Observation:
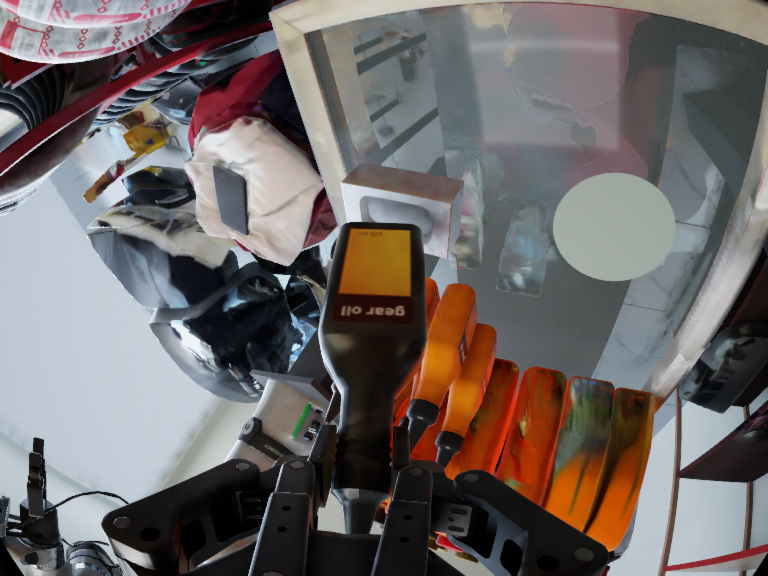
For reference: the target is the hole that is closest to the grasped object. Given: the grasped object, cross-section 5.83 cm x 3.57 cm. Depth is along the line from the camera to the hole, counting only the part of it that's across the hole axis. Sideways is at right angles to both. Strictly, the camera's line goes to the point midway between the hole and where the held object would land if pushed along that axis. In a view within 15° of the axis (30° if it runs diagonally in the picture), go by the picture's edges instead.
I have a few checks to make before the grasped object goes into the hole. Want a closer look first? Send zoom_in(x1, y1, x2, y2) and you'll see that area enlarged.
zoom_in(0, 140, 430, 570)
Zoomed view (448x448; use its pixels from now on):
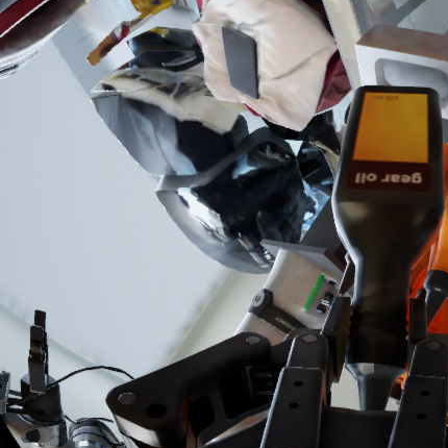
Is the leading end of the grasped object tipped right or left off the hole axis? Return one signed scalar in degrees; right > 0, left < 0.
-18
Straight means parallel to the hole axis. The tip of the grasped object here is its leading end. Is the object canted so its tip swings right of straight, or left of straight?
Left
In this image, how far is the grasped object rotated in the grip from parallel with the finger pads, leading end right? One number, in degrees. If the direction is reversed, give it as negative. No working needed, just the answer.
1
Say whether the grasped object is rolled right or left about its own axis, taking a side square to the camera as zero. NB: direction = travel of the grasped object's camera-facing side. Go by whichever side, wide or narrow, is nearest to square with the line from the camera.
left
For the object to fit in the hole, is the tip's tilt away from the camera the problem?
Yes
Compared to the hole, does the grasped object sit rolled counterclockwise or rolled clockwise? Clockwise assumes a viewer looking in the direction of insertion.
clockwise
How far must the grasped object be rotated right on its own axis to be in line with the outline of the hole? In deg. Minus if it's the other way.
-4
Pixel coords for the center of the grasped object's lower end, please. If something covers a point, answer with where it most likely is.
[397, 104]
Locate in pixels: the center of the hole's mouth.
[411, 83]
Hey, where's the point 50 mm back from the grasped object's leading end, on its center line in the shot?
[392, 157]
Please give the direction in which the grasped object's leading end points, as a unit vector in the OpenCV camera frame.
[0.05, -0.72, 0.70]
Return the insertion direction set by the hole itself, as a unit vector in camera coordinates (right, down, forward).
[0.41, -0.69, 0.60]
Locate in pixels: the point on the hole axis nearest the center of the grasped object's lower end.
[397, 103]
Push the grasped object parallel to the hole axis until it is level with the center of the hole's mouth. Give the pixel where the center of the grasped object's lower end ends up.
[411, 84]
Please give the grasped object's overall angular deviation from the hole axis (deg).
22 degrees
